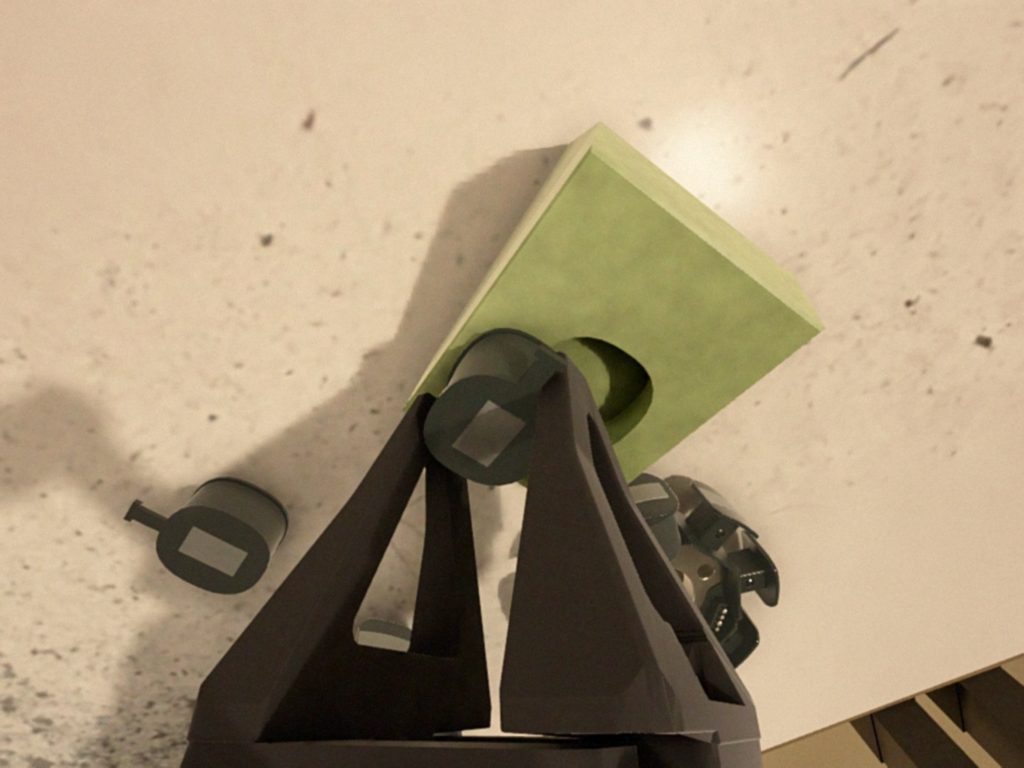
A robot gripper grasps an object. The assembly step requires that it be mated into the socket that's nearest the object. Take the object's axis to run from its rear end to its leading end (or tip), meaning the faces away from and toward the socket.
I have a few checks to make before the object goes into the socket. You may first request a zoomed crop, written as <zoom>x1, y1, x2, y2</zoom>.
<zoom>190, 90, 720, 620</zoom>
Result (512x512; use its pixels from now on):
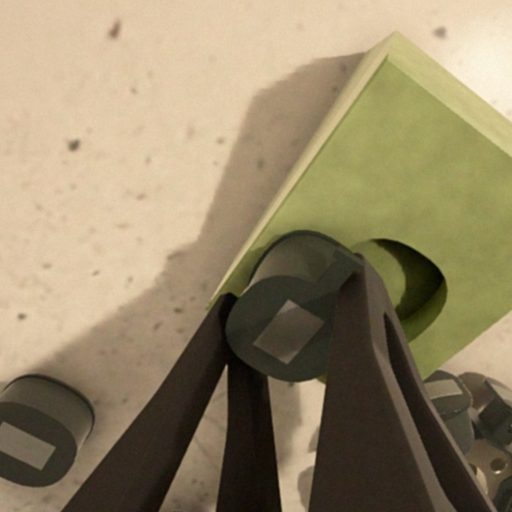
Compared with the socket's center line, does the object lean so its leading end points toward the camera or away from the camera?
Toward
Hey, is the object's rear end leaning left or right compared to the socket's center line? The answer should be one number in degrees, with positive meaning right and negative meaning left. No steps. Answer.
-1
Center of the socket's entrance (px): [376, 299]
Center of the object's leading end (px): [306, 283]
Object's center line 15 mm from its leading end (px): [293, 319]
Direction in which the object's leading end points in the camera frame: [0.21, -0.58, 0.79]
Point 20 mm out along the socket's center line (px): [369, 349]
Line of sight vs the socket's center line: 36 degrees
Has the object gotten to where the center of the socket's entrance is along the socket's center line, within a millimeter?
Yes
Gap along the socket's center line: 0.4 mm
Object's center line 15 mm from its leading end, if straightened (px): [293, 318]
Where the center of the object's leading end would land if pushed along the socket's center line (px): [306, 282]
